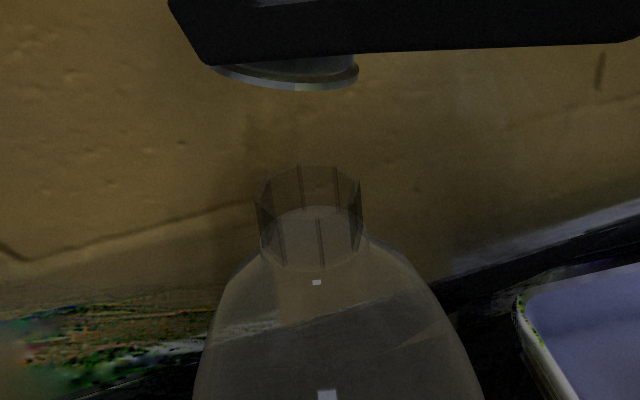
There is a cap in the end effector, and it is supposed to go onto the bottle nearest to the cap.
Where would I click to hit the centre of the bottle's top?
[307, 189]
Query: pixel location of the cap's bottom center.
[281, 65]
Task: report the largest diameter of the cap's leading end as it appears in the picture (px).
157 px
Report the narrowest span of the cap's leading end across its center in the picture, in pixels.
43 px
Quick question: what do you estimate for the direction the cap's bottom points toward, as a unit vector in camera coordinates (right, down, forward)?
[-0.13, 0.89, 0.43]
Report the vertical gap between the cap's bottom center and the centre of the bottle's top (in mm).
33.6 mm
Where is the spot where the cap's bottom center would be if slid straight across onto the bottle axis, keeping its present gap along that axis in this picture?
[290, 58]
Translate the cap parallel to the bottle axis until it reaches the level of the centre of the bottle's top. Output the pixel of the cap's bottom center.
[299, 197]
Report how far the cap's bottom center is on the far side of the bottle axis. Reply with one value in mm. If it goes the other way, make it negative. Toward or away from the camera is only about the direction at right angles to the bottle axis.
-2.7
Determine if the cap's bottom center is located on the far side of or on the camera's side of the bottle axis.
Camera's side
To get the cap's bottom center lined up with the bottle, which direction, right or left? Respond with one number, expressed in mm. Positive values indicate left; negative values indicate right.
-2.1
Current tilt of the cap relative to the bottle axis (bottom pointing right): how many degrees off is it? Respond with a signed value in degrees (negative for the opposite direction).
-14
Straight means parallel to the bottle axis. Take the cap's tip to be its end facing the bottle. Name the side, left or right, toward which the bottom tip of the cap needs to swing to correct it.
right
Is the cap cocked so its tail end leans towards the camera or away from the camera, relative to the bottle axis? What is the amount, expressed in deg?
Away, 8°
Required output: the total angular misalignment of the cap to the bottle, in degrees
16°
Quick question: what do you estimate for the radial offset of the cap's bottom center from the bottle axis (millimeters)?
3.4 mm
